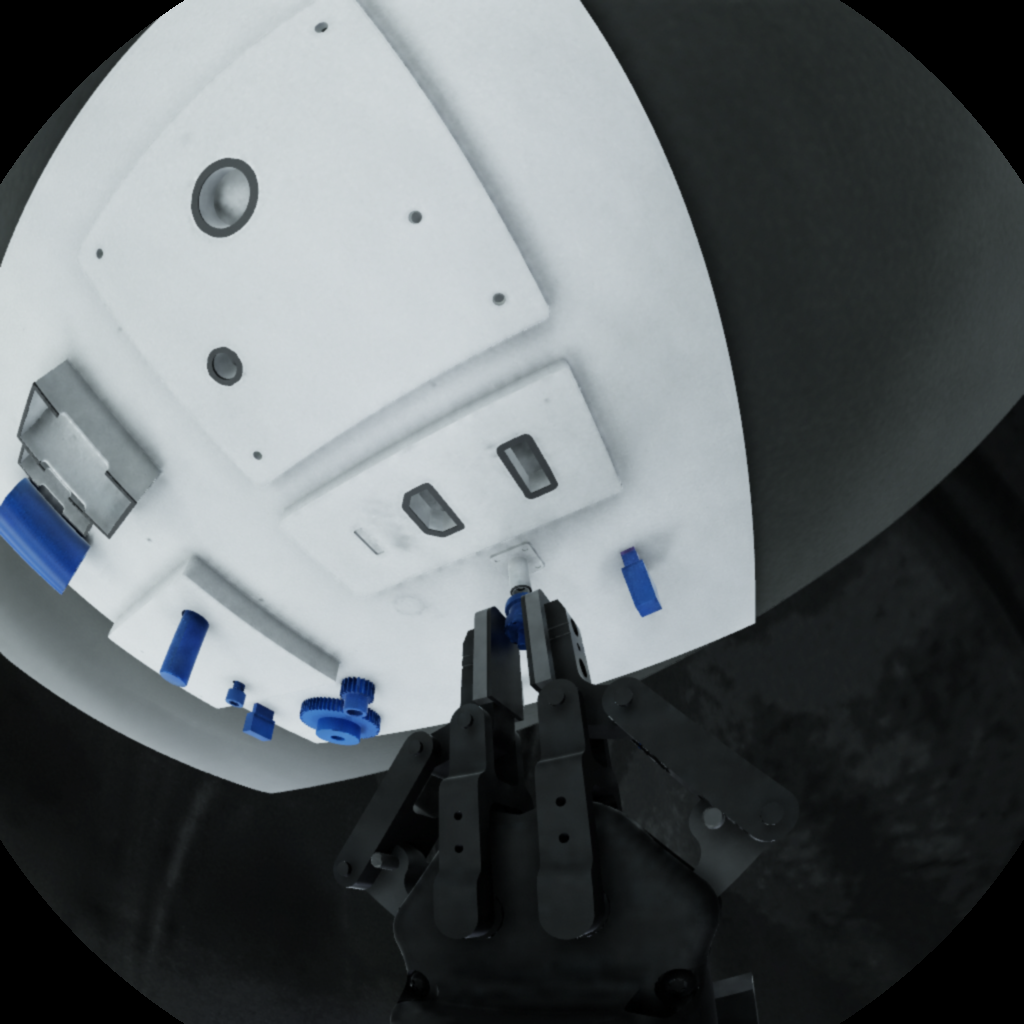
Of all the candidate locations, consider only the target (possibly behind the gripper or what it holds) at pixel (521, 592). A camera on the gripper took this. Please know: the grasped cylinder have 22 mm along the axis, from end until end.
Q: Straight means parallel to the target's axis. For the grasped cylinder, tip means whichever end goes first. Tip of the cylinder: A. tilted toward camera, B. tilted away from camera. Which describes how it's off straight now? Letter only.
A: B
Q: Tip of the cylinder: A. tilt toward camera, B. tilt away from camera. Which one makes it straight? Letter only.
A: A
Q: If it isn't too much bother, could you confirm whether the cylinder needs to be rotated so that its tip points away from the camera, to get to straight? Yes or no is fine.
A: No
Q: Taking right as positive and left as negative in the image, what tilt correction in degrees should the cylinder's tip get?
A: -4.9°
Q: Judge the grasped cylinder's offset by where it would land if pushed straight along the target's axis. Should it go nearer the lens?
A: Yes
